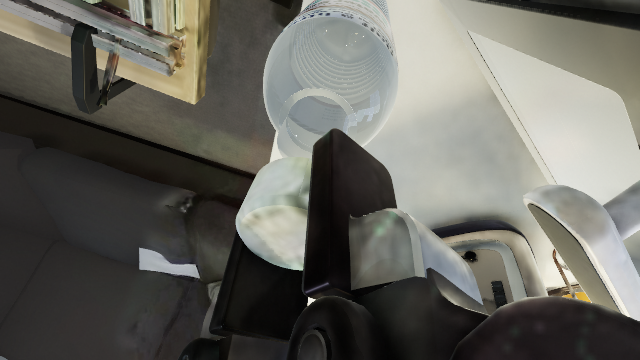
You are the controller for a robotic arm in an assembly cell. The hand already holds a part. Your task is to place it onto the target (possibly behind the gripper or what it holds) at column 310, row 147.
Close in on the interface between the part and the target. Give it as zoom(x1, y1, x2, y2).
zoom(200, 70, 400, 270)
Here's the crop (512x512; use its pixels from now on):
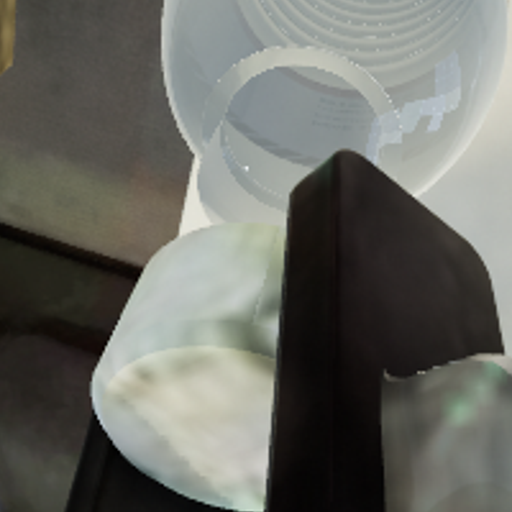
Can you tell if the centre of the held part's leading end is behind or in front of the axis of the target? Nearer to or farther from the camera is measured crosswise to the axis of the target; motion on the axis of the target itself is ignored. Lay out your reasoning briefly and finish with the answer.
Leading end at (264, 327), target at (283, 197)
Gap along the axis ≈ 26.0 mm
Pushed straight on, it lands at (304, 186)
Its miss has a component of 16.8 px toward the viewer
Scale that way ≈ 6.12 px/mm
Offset = 16.8 / 6.12 = 2.7 mm
Final answer: In front
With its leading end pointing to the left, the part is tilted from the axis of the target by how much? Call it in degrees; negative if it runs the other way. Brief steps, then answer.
Leading end at (264, 327)
10 mm back along its center line: (244, 404)
If it were straight, that would be at (242, 404)
The difference has a component of 1.7 px to the right
At about 10.76 px/mm, that's 1.7 / 10.76 = 0.2 mm
Its tail end leans asin(0.2 / 10) = 1° that way, so its leading end points to the left
Final answer: 1
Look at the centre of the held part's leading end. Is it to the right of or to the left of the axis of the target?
Right
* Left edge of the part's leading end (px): (137, 291)
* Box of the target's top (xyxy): [196, 117, 373, 266]
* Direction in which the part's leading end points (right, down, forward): [0.14, -0.66, 0.74]
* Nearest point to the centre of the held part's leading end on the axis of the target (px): (239, 338)
